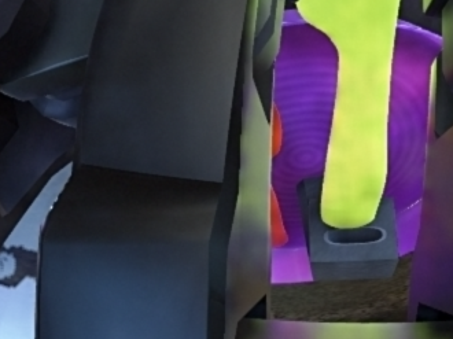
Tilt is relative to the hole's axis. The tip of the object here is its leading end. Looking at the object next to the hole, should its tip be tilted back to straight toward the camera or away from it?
Its tip should be tilted back away from the camera.
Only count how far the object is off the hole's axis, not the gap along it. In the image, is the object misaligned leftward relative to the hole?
Yes
